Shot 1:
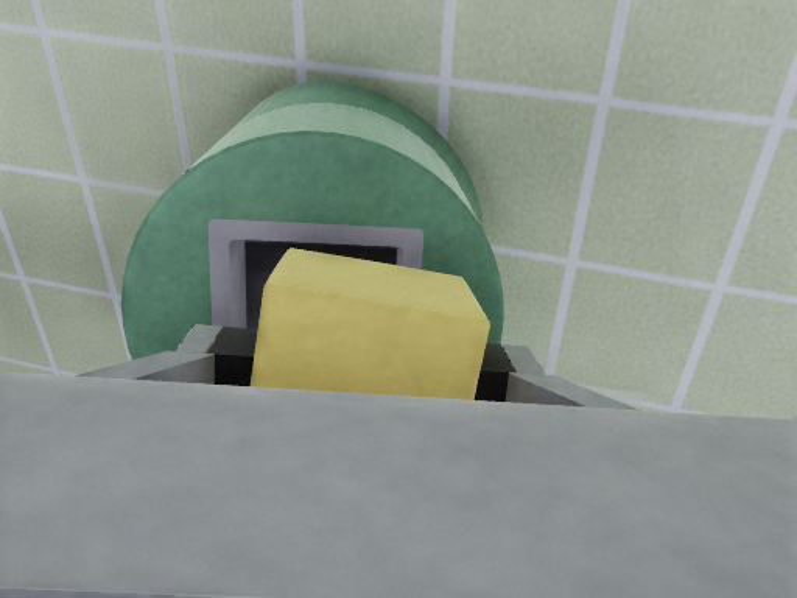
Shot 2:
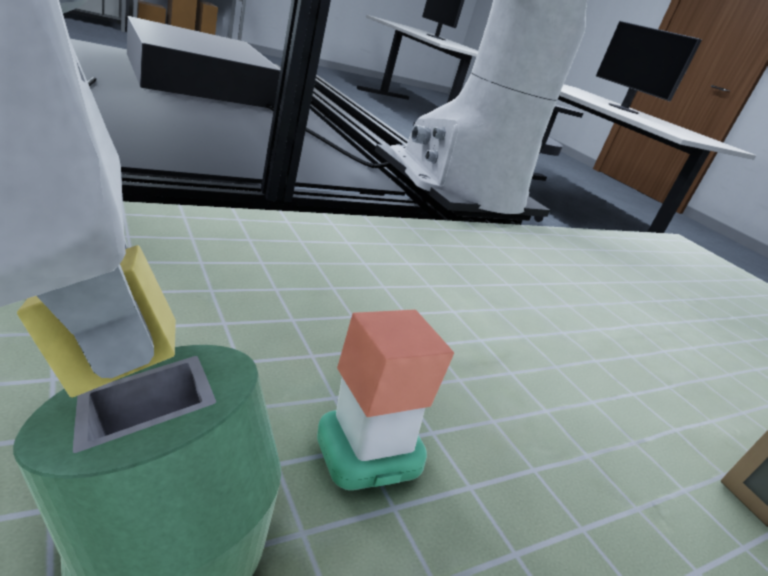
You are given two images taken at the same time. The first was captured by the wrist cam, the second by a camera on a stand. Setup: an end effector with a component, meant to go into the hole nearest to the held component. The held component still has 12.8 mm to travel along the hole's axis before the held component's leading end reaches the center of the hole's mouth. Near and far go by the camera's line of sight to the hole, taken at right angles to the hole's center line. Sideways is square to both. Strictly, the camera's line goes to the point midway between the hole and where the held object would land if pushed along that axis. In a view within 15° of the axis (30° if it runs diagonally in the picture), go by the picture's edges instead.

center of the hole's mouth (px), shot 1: (315, 324)
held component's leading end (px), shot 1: (361, 347)
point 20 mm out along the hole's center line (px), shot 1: (308, 367)
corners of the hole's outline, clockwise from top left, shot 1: (228, 239), (403, 247), (392, 401), (232, 396)
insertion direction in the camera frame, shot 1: [-0.04, -0.37, 0.93]
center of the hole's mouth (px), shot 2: (143, 397)
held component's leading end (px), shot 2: (128, 356)
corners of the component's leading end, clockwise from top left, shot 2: (86, 355), (176, 320), (175, 356), (70, 399)
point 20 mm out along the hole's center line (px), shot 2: (126, 347)
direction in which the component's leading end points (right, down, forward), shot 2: [0.27, 0.88, 0.40]
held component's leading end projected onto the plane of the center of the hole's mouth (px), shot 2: (139, 386)
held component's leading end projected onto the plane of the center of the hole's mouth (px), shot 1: (361, 321)
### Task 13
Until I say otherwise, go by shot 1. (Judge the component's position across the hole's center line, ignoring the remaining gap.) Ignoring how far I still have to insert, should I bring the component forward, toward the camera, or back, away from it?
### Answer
I should bring it back.
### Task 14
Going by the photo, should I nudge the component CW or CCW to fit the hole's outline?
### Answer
Nudge it 7° CCW.
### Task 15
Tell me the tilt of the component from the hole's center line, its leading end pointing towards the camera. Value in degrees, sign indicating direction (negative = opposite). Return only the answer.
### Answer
-9
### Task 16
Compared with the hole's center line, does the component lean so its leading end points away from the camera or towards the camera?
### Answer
away
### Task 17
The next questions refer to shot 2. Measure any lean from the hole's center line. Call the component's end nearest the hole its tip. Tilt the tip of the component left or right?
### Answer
Left
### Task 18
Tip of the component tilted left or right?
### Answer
Right
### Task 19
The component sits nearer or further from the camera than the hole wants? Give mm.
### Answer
Further, 10 mm.
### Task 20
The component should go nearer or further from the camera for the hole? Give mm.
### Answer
Nearer, 10 mm.
